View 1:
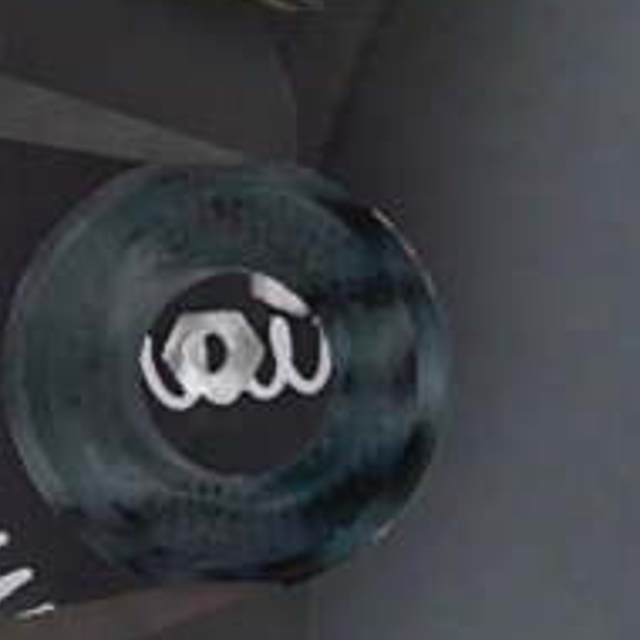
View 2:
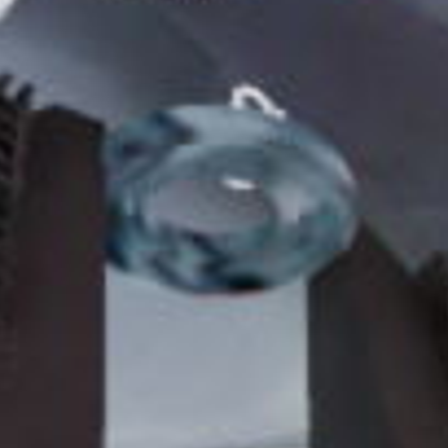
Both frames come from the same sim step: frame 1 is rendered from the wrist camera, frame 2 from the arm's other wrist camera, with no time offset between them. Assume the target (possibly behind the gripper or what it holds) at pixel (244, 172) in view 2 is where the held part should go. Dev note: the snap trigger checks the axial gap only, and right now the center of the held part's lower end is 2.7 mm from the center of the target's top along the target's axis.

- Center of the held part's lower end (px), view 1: x=243, y=374
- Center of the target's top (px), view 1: x=204, y=350
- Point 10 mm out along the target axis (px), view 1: x=166, y=348
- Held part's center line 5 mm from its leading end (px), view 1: x=225, y=373
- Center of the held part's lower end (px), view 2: x=214, y=196
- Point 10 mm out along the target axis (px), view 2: x=244, y=220
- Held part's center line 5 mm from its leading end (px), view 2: x=214, y=220
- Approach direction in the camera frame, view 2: [0.04, -0.72, 0.70]
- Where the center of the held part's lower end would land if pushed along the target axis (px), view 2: x=215, y=183
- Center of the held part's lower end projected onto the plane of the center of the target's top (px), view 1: x=252, y=374

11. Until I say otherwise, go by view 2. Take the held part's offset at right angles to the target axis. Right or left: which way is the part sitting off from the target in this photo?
left

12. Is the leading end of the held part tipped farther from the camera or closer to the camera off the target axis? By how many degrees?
1° closer

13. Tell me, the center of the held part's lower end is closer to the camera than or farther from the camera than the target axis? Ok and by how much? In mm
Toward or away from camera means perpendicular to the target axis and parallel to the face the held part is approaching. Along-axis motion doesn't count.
3 mm farther

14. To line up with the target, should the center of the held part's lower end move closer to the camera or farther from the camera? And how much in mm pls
3 mm closer
